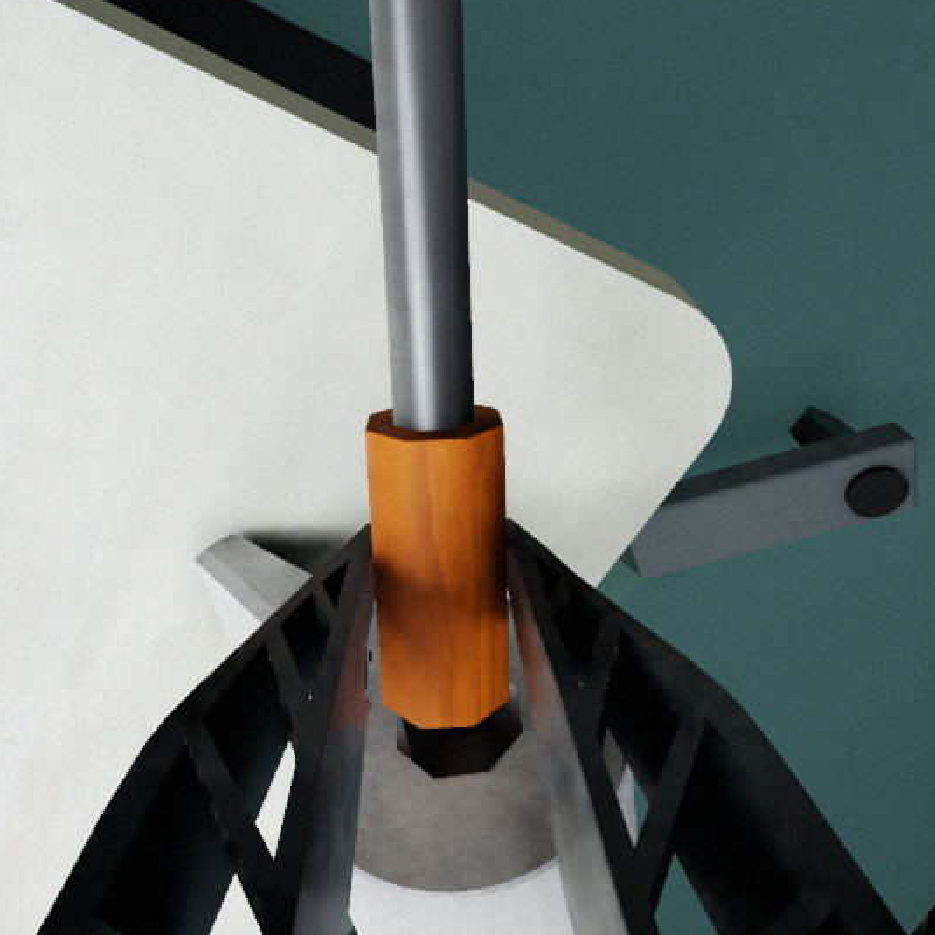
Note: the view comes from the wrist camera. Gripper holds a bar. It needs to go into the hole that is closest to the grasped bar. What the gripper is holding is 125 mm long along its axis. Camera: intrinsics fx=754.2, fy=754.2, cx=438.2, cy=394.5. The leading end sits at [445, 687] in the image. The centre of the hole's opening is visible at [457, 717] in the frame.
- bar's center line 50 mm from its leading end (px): [430, 330]
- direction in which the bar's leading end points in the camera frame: [0.04, 0.97, 0.25]
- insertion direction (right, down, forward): [0.17, 0.85, 0.49]
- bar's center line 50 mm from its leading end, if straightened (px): [369, 374]
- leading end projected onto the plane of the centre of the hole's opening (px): [462, 754]

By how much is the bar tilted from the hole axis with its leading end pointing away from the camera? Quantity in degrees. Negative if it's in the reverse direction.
-14

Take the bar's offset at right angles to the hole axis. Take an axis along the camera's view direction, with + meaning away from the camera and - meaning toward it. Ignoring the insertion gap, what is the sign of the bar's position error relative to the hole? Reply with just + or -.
-

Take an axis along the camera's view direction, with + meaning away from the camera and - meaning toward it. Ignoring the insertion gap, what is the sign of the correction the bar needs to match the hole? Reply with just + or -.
+

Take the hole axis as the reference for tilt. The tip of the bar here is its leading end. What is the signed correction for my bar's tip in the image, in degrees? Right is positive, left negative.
10°

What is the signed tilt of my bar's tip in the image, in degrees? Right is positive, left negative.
-10°
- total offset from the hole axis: 6.5 mm
